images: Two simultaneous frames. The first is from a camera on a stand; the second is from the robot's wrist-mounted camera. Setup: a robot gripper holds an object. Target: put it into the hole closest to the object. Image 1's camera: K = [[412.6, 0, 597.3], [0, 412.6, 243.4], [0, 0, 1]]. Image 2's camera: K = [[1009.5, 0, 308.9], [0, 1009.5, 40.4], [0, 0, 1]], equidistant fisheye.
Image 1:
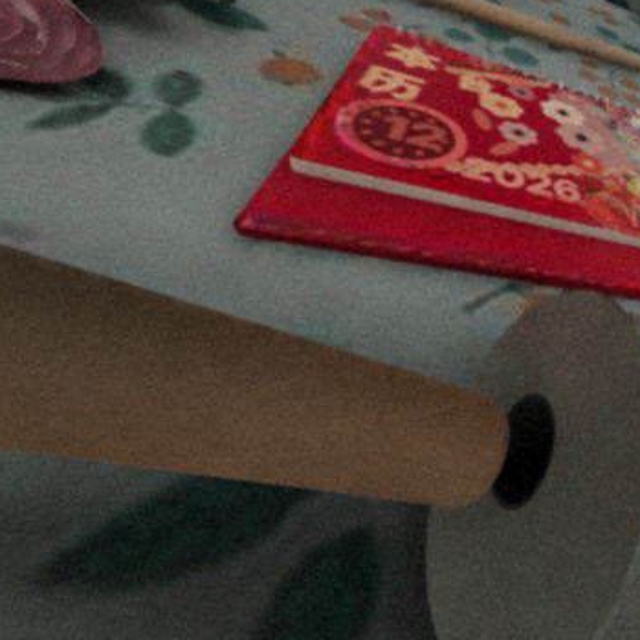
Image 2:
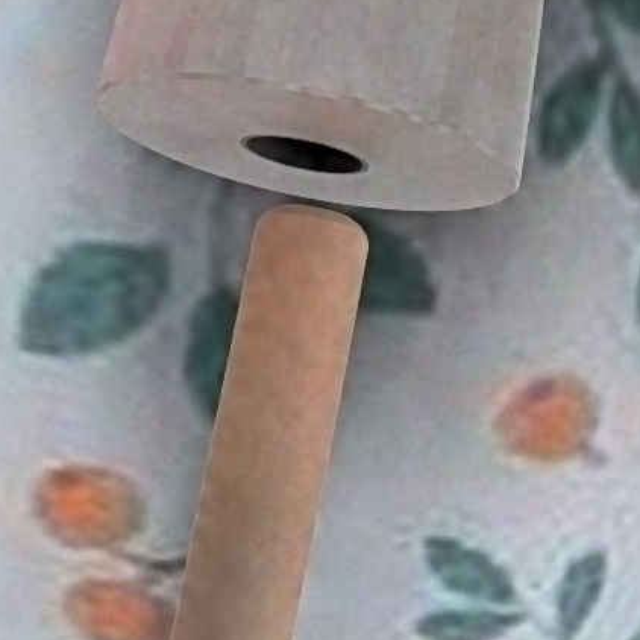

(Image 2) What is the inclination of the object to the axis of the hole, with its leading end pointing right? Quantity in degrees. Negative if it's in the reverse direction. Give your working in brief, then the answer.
Leading end at (317, 207)
50 mm back along its center line: (246, 570)
If it were straight, that would be at (242, 569)
The difference has a component of 3.4 px right
At about 7.7 px/mm, that's 3.4 / 7.7 = 0.4 mm
Its back end leans asin(0.4 / 50) = 0° that way
Final answer: 0
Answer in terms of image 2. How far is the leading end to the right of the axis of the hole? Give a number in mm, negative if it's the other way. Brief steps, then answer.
Leading end at (317, 207), hole at (304, 155)
Gap along the axis ≈ 7.4 mm
Pushed straight in, it lands at (328, 155)
Its miss has a component of 23.3 px right
Scale that way ≈ 7.21 px/mm
Offset = 23.3 / 7.21 = 3.2 mm
Final answer: 3.2
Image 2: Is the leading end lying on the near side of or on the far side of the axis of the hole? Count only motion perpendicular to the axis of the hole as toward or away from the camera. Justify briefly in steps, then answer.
Image 2: leading end at (317, 207), hole at (304, 155)
Image 1: leading end at (493, 452), hole at (521, 447)
Let g be the gap along the axis, d the offset away from image 2's camera, and s the offset to the right in image 2
s ≈ 3.2 mm
In image 2 it looks 6.6 mm out along the axis: 0.97 g + 0.23 d = 6.6
In image 1 it looks 1.6 mm across the axis (down is positive): 0.47 d + 0.88 s = 1.6
Solving: g = 7.4 mm, d = -2.6 mm
Final answer: near side
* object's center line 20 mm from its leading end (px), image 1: (364, 424)
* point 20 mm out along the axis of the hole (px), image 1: (413, 420)
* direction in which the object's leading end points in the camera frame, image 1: [0.70, 0.46, 0.54]
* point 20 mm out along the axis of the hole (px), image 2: (275, 295)
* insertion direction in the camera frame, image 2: [0.20, -0.92, 0.34]
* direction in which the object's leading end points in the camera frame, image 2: [0.19, -0.92, 0.34]
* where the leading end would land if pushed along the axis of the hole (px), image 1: (530, 461)
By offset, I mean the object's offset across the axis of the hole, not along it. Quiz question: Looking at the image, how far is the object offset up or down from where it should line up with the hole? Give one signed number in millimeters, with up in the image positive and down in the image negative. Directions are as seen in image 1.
-1.6 mm
